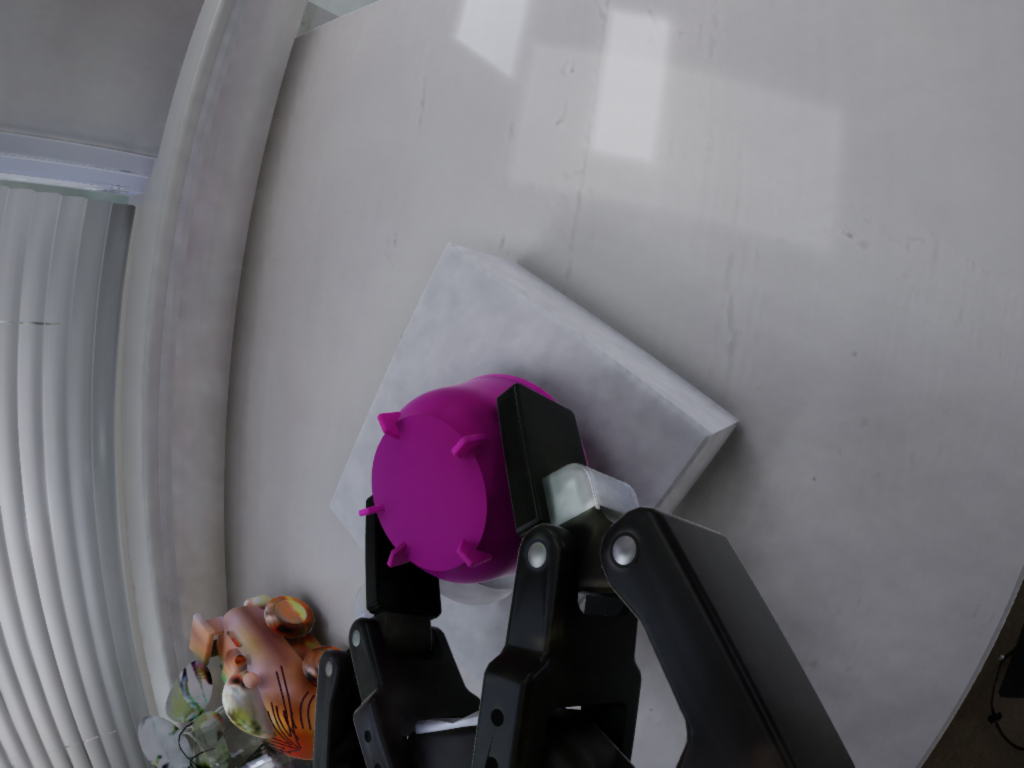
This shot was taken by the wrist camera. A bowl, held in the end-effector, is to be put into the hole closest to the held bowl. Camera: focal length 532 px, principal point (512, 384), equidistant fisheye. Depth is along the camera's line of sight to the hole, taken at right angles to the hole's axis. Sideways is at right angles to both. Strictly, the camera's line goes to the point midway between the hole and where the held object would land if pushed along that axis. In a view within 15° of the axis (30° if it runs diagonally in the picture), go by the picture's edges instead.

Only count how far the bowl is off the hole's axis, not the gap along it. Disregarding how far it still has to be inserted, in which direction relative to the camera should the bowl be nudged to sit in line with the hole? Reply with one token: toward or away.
away
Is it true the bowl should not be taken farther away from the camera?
No
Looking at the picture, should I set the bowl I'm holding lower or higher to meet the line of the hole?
lower
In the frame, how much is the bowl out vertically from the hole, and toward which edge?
8 mm, toward the top edge
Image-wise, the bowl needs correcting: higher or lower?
Lower
